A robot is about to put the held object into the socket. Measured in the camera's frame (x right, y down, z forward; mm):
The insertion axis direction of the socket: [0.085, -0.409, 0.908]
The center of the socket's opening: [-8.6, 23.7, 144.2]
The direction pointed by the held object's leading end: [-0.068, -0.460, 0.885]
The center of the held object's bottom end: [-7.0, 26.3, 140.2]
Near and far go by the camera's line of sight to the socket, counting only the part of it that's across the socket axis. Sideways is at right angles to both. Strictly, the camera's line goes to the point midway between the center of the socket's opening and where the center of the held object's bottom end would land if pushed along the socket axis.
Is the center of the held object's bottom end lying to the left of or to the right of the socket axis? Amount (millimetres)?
Right, 2.1 mm
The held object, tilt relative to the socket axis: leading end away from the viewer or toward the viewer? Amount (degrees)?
Toward, 1 degree
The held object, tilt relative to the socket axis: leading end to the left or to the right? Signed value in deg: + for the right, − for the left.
-9
